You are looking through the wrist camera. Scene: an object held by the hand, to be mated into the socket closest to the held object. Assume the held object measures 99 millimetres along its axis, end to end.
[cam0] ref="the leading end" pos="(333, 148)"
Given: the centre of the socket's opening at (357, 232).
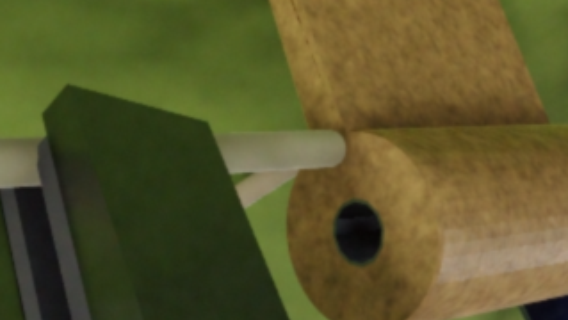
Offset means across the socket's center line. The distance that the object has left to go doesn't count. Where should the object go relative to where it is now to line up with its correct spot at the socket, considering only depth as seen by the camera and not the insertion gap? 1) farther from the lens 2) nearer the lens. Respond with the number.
2
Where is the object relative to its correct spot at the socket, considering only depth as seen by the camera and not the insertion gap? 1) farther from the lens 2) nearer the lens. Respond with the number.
1
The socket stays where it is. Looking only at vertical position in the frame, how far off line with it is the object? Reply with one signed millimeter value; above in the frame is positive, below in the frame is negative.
+9.8 mm
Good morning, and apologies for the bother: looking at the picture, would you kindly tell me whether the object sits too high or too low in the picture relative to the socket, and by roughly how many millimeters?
Too high, by 9.8 mm
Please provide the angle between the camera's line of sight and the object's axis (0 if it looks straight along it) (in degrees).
36°
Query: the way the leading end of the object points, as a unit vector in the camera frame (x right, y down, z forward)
[0.62, 0.00, 0.78]
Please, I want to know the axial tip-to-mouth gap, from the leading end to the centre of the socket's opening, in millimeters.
1.7 mm
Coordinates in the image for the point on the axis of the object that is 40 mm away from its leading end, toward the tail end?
(68, 159)
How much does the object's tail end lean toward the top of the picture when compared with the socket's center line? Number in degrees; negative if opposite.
0
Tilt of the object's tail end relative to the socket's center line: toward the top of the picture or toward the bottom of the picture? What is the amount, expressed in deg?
0°
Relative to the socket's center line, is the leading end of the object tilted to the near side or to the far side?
far side
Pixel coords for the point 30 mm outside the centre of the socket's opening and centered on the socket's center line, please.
(153, 257)
